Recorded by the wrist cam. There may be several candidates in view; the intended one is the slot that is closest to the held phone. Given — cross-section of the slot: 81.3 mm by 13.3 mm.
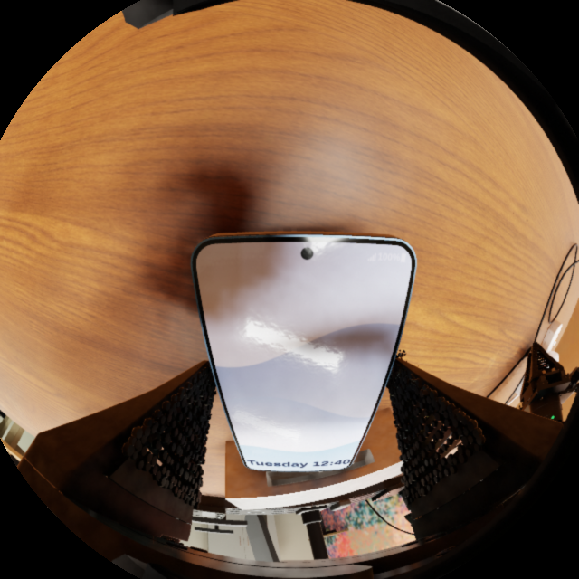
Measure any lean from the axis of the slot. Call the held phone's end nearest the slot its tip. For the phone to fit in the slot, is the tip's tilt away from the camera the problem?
No
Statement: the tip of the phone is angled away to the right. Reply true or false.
false
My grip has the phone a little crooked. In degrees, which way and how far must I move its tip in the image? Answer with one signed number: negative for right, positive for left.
-6°
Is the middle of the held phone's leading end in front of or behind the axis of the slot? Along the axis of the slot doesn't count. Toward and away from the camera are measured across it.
Behind
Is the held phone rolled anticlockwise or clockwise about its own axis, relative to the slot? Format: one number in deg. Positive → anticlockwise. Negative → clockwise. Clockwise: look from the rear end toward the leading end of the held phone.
-9
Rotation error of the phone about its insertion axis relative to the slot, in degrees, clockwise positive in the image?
+9
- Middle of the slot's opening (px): (321, 469)
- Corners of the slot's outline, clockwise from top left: (265, 471), (369, 448), (375, 461), (267, 486)
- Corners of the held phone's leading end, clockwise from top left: (252, 461), (342, 460), (343, 469), (251, 470)
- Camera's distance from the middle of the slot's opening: 18.5 cm
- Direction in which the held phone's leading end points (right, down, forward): [0.00, 0.93, 0.37]
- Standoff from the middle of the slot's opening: 4.4 mm
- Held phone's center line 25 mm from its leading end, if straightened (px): (294, 455)
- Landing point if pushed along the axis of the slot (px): (298, 469)
